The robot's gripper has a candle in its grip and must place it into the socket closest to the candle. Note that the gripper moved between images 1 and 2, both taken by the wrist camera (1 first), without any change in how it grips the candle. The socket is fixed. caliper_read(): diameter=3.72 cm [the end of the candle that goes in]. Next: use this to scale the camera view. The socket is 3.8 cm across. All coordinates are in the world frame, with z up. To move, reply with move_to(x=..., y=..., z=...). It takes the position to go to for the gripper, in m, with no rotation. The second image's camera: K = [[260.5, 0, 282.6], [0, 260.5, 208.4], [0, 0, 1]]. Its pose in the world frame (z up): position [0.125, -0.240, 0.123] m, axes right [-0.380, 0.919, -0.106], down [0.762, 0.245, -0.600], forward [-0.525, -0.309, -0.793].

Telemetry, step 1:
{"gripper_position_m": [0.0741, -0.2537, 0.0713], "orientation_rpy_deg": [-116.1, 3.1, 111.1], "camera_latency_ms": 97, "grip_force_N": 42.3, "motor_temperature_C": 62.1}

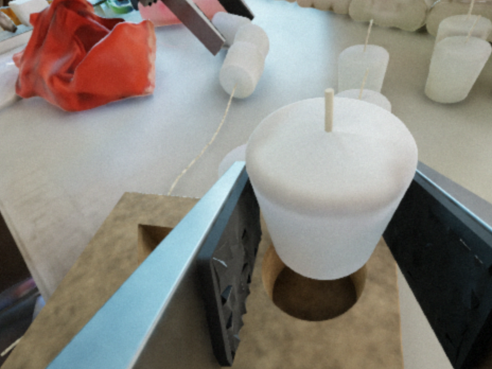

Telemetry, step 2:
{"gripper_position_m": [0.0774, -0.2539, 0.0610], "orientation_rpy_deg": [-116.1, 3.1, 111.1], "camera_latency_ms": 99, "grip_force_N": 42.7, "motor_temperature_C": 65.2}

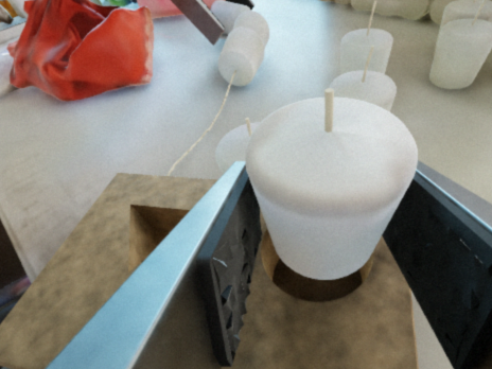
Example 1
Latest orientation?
[-116.1, 3.1, 111.1]
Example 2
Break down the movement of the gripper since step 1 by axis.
[0.0033, -0.0002, -0.0103]
